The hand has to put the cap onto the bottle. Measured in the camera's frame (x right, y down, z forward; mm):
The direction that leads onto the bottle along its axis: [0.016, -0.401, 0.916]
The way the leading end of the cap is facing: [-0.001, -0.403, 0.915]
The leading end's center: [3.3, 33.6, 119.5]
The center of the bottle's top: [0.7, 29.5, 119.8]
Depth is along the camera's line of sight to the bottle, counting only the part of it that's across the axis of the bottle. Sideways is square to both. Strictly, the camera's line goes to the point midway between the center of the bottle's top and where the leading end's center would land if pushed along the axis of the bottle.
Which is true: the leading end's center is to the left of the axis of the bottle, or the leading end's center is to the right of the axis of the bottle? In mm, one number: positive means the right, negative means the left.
2.7
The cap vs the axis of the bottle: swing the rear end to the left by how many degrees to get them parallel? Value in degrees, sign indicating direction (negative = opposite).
1
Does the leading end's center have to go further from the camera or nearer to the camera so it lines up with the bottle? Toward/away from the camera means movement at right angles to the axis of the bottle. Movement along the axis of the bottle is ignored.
nearer
